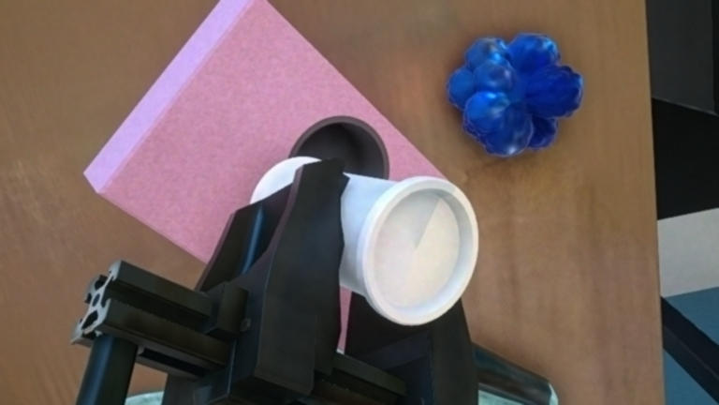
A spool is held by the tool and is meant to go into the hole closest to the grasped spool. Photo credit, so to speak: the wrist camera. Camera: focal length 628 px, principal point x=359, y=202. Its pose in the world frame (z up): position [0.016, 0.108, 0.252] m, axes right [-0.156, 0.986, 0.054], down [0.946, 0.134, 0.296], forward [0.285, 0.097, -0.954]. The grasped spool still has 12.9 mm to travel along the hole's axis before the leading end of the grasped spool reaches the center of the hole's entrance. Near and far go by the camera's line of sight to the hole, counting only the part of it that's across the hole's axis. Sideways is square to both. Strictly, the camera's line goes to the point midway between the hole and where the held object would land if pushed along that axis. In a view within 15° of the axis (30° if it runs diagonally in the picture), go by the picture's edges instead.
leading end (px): x=300, y=213
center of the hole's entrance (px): x=339, y=175
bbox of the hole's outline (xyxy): [290, 122, 384, 226]
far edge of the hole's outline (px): x=379, y=194
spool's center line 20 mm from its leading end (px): x=342, y=226
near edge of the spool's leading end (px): x=252, y=193
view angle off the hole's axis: 30°
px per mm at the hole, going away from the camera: 3.0
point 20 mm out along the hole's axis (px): x=375, y=188
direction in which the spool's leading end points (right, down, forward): [-0.57, -0.14, 0.81]
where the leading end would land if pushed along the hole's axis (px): x=280, y=203
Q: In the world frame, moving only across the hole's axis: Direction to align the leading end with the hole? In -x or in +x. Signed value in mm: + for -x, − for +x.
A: 7.9
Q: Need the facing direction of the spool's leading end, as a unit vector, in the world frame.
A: [0.19, -0.50, -0.85]
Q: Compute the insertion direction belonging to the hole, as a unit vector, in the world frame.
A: [0.12, -0.43, -0.89]
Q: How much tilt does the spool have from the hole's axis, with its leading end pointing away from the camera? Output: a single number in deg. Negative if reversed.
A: -3
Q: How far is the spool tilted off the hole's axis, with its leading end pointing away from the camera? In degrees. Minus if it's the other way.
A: -3
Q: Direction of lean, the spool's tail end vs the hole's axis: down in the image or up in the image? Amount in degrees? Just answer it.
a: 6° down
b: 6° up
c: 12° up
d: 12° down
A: b
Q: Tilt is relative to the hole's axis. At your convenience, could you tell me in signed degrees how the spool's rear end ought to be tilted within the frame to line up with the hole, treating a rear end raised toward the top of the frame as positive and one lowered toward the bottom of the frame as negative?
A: -6°
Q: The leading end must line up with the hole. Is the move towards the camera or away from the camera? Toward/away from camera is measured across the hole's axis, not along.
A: away
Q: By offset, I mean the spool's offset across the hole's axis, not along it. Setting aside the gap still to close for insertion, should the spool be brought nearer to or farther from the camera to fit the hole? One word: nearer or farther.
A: farther
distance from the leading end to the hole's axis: 19.1 mm
